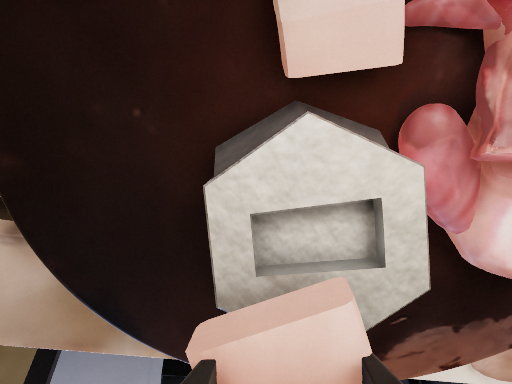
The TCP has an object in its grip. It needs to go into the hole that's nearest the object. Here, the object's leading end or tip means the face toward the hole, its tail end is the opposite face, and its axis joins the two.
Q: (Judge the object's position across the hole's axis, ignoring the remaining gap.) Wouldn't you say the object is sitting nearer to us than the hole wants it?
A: No

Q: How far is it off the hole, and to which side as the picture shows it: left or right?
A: 16 mm to the left

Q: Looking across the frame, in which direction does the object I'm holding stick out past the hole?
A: To the left.

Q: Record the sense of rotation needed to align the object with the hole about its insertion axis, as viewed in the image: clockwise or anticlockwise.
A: clockwise

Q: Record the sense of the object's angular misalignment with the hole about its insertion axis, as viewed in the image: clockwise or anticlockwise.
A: anticlockwise
